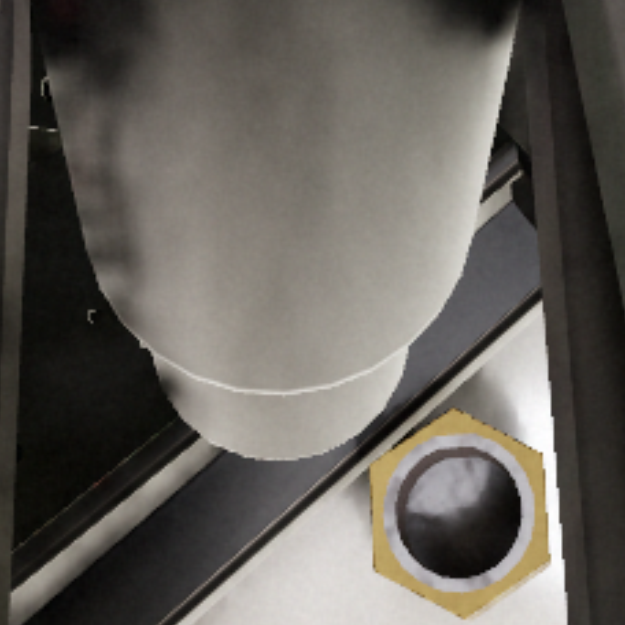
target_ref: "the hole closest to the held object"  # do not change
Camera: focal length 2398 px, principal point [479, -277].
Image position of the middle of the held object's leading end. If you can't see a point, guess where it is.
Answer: [281, 333]
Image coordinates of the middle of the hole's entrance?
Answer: [458, 511]
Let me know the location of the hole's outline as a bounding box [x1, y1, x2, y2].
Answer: [395, 446, 522, 578]
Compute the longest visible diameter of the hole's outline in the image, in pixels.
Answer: 132 px
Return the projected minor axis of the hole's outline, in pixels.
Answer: 126 px
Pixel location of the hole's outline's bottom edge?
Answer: [458, 579]
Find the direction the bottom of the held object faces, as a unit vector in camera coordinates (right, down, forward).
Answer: [-0.07, 0.50, 0.86]
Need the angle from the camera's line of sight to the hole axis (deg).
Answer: 4°
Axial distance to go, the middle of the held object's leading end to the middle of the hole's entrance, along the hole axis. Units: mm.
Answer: Unclear from nearly end-on: about 271 to 323 mm. A side view would help.
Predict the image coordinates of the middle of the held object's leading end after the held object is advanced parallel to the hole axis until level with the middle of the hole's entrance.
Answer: [449, 511]
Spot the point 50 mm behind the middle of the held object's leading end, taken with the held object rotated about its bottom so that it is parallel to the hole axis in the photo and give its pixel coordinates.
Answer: [194, 241]
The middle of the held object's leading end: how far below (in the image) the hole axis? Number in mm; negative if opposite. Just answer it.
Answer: 0.0
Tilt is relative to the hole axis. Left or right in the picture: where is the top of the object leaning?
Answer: Right
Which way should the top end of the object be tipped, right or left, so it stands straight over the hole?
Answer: It should be tipped left.
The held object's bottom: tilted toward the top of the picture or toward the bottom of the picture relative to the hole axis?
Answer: Down
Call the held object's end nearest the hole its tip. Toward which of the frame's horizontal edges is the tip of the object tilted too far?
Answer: Toward the bottom edge
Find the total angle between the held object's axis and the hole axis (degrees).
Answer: 11°
